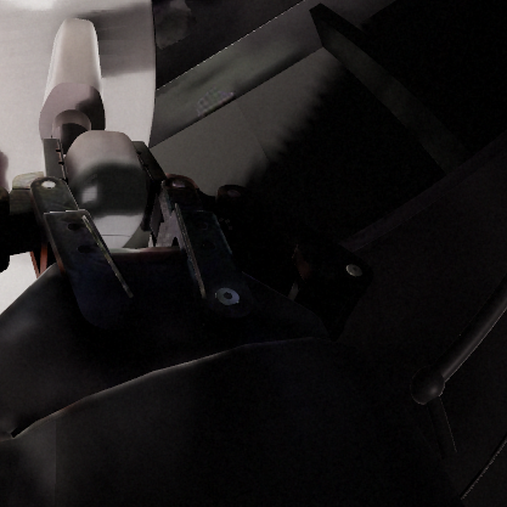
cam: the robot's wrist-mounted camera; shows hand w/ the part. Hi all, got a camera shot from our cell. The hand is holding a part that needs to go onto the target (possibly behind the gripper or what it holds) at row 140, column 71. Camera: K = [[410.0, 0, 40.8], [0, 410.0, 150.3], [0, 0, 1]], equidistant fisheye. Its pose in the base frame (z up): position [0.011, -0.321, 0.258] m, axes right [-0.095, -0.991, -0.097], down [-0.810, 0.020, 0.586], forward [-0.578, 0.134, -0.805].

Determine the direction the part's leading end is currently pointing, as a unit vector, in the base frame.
[-0.01, 0.13, -0.99]
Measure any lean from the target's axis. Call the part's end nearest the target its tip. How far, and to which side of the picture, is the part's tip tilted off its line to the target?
8° to the left
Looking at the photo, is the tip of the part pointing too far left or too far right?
It's pointing too far left.
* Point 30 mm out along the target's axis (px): (68, 184)
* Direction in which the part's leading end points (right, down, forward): [-0.03, -0.57, 0.82]
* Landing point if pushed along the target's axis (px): (96, 142)
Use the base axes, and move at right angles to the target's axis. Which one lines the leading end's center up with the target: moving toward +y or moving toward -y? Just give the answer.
+y
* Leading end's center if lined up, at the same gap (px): (68, 176)
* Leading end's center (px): (96, 179)
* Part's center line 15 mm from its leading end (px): (102, 204)
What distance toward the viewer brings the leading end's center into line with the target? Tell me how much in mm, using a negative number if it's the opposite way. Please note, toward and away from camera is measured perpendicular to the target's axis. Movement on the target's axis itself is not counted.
1
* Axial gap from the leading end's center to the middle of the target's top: 25 mm
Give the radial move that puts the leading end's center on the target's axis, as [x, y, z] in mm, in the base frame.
[1.4, 11.0, 0.0]
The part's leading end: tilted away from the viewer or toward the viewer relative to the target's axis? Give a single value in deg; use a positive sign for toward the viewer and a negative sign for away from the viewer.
-1
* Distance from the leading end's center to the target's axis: 11 mm
